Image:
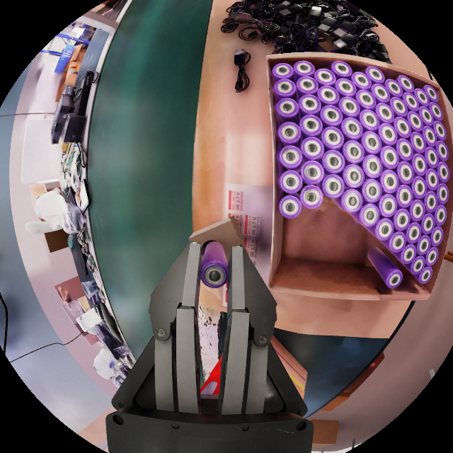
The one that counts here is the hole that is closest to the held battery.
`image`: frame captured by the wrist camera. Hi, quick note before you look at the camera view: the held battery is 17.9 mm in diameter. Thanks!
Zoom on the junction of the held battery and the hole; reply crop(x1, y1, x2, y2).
crop(170, 210, 270, 310)
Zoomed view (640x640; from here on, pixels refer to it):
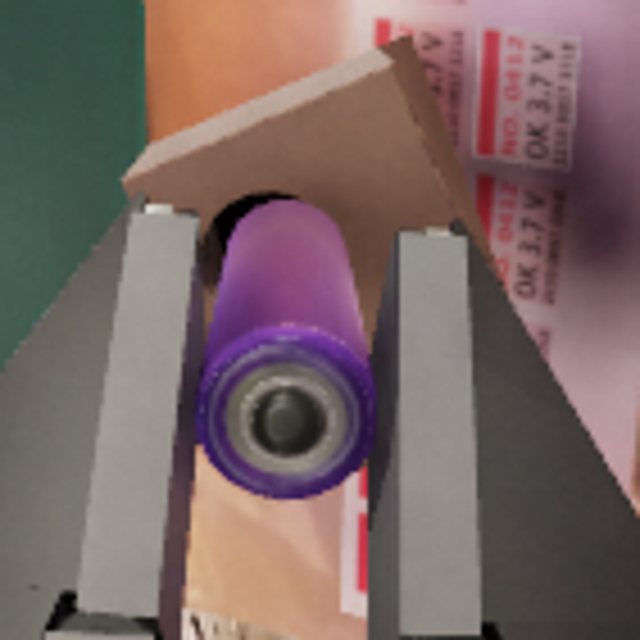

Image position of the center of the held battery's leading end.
[286, 256]

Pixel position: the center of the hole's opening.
[269, 260]

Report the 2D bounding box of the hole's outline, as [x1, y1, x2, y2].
[199, 191, 339, 326]

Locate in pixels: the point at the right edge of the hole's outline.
[340, 259]

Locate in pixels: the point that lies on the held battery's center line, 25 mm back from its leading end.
[286, 304]

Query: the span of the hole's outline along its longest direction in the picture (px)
140

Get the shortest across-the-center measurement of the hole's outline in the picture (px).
134

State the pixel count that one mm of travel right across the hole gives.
6.4

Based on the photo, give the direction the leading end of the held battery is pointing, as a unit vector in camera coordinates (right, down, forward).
[-0.06, -0.11, 0.99]

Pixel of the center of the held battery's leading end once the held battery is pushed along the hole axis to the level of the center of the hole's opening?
[286, 247]

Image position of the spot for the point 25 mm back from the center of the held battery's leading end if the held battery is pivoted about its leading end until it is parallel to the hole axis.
[285, 306]

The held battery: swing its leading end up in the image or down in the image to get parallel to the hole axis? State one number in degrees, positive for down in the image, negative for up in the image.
-0.6

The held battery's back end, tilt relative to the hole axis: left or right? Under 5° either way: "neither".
neither

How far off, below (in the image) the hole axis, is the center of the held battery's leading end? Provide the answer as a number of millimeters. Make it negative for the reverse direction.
-2.1

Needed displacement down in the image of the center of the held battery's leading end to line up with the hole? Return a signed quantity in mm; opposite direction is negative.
2.1

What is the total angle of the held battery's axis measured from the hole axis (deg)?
0.6
